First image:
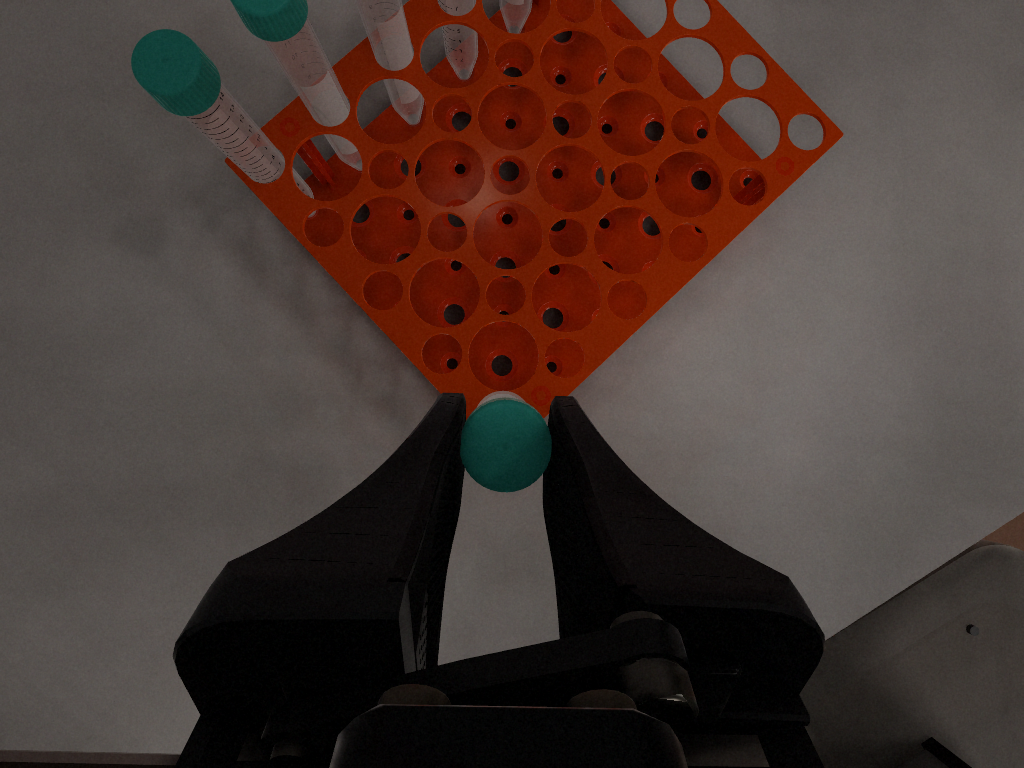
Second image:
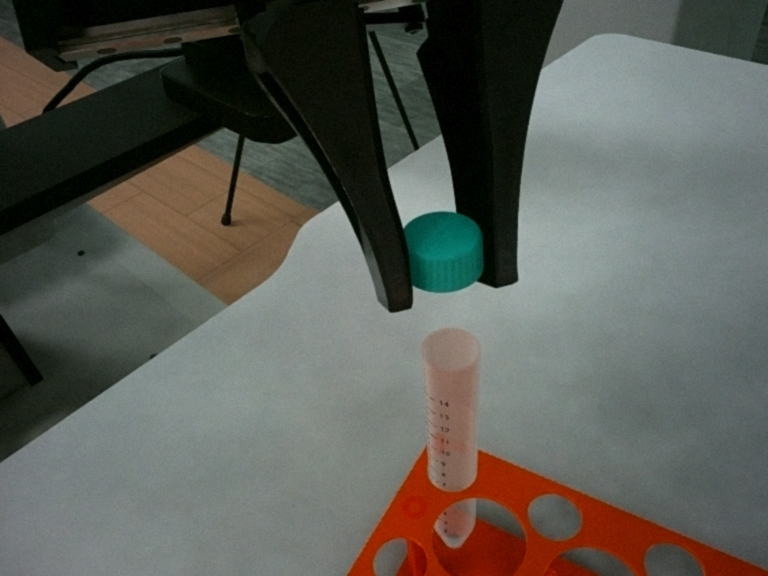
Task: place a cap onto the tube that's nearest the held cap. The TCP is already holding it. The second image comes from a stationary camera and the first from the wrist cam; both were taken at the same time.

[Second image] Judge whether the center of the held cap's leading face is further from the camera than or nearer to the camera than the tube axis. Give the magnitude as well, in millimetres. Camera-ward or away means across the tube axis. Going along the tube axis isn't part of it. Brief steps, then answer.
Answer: Leading end at x=442, y=266, tube at x=450, y=349
Gap along the axis ≈ 26.8 mm
Pushed straight on, it lands at x=444, y=338
Its miss has a component of 11.0 px further from the camera
Scale that way ≈ 2.59 px/mm
Offset = 11.0 / 2.59 = 4.2 mm
Final answer: 4.2 mm further

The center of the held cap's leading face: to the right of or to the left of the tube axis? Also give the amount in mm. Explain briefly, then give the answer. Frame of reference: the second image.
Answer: Leading end at x=442, y=266, tube at x=450, y=349
Gap along the axis ≈ 26.8 mm
Pushed straight on, it lands at x=444, y=338
Its miss has a component of 6.2 px to the left
Scale that way ≈ 3.56 px/mm
Offset = 6.2 / 3.56 = 1.7 mm
Final answer: 1.7 mm left
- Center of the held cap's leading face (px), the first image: x=505, y=442
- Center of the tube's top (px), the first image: x=502, y=419
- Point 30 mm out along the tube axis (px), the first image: x=504, y=423
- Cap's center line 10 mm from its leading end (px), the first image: x=505, y=446
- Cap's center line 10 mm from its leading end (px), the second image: x=441, y=234
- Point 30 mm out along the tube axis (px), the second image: x=448, y=267
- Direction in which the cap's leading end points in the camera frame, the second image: [0.08, 0.75, 0.65]
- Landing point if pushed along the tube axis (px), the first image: x=503, y=435
